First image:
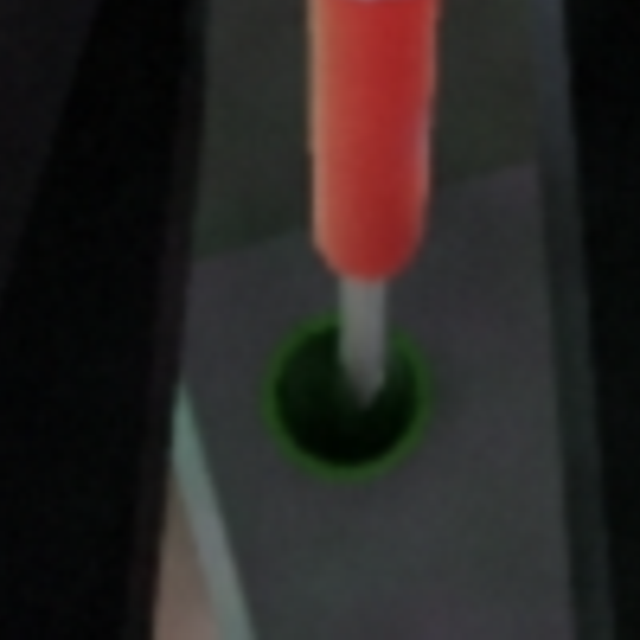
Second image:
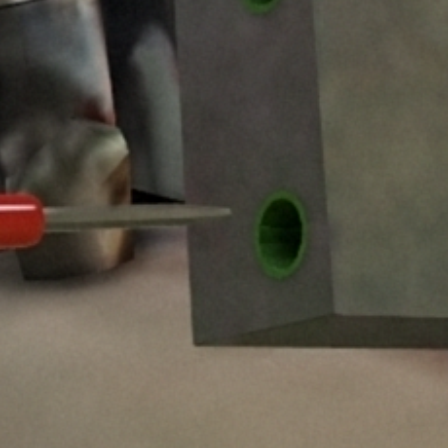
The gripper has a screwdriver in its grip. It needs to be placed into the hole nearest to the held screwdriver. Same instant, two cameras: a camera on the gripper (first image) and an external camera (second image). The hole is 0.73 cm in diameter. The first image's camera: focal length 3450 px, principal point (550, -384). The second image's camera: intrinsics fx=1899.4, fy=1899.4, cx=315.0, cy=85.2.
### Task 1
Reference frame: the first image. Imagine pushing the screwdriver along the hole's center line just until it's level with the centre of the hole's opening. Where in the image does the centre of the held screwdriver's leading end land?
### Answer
(361, 428)
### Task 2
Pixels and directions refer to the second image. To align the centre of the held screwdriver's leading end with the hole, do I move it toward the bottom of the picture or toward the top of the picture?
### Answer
Down
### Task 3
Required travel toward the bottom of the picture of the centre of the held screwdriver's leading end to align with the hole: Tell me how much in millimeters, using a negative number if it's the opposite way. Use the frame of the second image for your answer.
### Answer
2
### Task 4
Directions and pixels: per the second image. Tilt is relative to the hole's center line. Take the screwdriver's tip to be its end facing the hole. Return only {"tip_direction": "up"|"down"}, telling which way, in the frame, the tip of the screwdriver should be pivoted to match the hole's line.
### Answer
{"tip_direction": "down"}
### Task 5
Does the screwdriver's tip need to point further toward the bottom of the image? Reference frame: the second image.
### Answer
Yes
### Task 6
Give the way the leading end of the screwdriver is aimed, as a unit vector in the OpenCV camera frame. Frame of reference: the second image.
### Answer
[0.78, 0.01, 0.62]
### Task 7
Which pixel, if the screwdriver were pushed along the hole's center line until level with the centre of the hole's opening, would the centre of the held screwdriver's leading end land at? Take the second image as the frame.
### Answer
(277, 216)
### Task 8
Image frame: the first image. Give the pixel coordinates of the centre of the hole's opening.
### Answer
(347, 395)
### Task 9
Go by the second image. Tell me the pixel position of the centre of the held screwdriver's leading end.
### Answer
(228, 213)
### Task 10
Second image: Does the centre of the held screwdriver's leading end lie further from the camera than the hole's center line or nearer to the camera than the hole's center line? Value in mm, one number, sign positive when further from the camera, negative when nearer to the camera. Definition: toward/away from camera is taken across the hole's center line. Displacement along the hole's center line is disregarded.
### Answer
1
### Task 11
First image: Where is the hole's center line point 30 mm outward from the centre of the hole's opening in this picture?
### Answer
(361, 222)
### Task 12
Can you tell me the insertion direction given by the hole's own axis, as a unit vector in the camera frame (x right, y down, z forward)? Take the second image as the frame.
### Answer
[0.79, 0.09, 0.61]
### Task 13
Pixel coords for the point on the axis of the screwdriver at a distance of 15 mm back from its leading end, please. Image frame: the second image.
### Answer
(97, 218)
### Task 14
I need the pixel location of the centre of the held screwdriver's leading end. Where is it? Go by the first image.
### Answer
(364, 398)
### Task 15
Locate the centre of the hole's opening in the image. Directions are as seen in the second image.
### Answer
(280, 234)
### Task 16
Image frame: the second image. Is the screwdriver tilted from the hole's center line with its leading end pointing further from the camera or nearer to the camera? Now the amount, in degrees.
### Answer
0.6° further
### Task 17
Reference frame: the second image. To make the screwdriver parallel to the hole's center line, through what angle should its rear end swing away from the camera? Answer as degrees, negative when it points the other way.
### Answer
0.6
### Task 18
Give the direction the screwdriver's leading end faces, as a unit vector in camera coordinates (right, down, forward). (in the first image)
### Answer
[-0.05, 0.52, 0.85]
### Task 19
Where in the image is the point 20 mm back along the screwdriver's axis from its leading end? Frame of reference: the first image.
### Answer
(368, 250)
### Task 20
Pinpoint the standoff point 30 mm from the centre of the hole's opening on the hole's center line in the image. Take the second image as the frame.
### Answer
(15, 218)
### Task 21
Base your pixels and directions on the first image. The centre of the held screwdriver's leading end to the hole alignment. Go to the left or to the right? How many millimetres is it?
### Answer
1 mm left
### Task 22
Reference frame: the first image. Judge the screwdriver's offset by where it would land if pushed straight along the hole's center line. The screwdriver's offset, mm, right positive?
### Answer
1 mm
